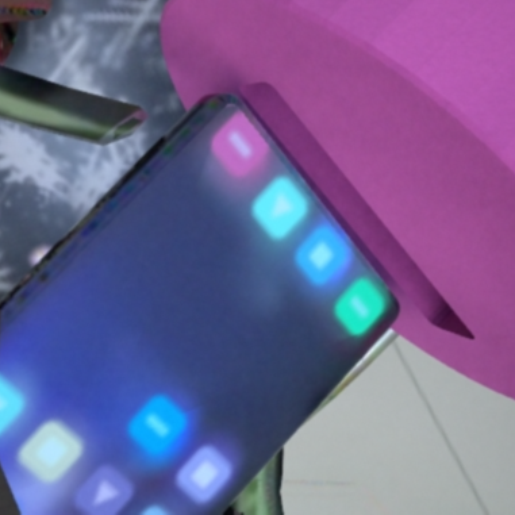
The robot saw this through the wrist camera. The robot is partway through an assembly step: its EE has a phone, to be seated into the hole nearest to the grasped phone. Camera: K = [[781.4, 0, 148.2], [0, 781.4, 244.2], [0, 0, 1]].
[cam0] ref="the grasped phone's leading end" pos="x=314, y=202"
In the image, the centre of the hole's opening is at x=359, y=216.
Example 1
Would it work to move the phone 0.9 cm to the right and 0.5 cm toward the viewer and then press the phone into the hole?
Not yet. Turn the phone 5.4 deg anticlockwise, as seen from its rear end. Then make that move, and guide it straight in.
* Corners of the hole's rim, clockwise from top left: x=235, y=86, x=268, y=80, x=478, y=342, x=431, y=325
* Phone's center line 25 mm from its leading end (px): x=235, y=287
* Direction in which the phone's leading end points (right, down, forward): [0.69, -0.71, 0.13]
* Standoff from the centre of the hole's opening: 0.3 cm
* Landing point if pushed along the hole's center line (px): x=323, y=193
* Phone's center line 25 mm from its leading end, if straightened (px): x=233, y=285
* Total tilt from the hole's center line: 1.3 deg
